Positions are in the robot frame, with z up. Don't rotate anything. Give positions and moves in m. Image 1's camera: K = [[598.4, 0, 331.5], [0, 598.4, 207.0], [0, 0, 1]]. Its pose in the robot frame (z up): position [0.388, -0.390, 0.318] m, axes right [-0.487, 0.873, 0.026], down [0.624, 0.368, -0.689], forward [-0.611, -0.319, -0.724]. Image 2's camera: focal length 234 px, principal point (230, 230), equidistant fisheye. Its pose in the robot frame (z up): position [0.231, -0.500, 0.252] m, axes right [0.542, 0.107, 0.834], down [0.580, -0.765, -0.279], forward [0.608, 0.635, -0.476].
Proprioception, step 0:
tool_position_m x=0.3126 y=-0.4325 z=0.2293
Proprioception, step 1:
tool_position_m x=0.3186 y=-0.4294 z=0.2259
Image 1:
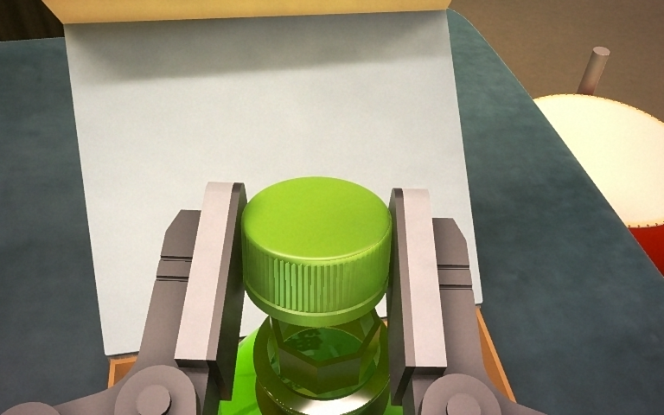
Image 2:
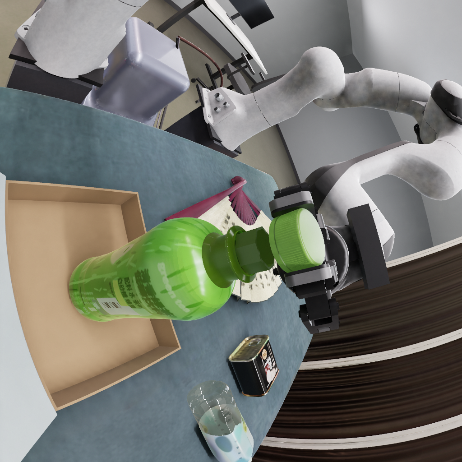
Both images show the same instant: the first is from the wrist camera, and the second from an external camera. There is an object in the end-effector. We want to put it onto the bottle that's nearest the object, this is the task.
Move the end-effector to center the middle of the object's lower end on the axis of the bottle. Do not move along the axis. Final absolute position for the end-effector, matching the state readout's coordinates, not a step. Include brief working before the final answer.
Now at x=0.3186 y=-0.4294 z=0.2259
Move by x=0.0010 y=0.0030 z=0.0000
x: 0.3186 + 0.0010 = 0.3196
y: -0.4294 + 0.0030 = -0.4264
z: 0.2259 + 0.0000 = 0.2259
=> x=0.3196 y=-0.4264 z=0.2259

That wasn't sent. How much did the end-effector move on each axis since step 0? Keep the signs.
x=0.0060 y=0.0031 z=-0.0034

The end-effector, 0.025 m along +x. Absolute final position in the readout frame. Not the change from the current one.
x=0.3436 y=-0.4294 z=0.2259
